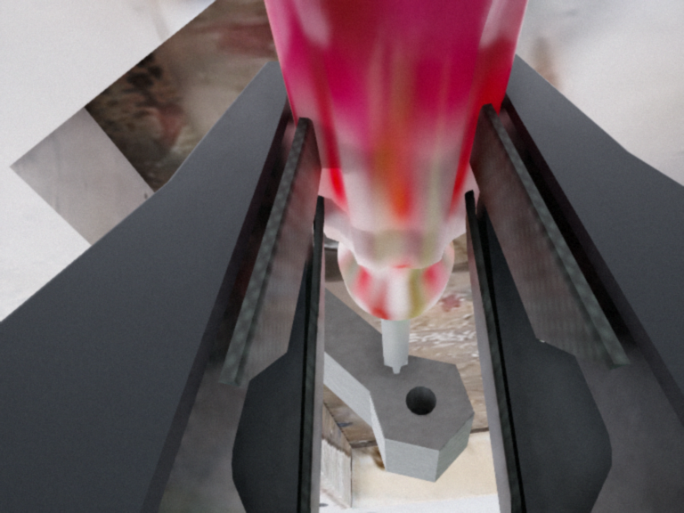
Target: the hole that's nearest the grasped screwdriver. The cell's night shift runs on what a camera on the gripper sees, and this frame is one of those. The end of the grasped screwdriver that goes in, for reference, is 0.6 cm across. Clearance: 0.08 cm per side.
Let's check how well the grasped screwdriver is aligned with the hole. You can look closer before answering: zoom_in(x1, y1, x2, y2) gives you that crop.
zoom_in(310, 300, 460, 450)
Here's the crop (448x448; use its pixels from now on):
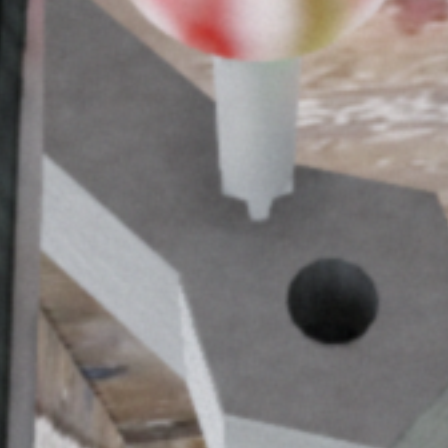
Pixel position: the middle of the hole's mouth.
(332, 301)
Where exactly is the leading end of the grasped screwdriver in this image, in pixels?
(257, 194)
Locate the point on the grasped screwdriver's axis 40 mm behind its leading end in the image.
(257, 69)
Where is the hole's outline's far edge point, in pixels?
(333, 257)
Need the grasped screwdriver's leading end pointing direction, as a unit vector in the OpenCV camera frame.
[0.06, 0.34, 0.94]
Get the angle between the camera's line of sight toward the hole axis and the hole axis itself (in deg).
20.6 degrees
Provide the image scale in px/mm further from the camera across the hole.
11.4
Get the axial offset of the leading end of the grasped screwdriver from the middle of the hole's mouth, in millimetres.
1.5 mm
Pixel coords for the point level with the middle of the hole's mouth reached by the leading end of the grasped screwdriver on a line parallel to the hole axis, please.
(257, 202)
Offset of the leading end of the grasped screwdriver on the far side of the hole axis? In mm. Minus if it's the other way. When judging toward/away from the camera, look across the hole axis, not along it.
8.6
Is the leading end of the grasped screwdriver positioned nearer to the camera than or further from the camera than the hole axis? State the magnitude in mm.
further, 8.6 mm
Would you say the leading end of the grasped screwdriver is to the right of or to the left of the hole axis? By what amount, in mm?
left, 6.5 mm
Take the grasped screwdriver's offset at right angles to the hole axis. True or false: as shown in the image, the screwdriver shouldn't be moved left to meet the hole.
True
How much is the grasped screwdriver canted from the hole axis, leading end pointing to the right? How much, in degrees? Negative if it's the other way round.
-0.6
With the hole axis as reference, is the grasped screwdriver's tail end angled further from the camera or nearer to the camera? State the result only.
nearer
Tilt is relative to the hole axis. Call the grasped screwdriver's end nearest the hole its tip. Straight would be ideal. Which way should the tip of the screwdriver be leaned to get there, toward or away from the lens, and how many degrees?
Toward the lens, 10.5°
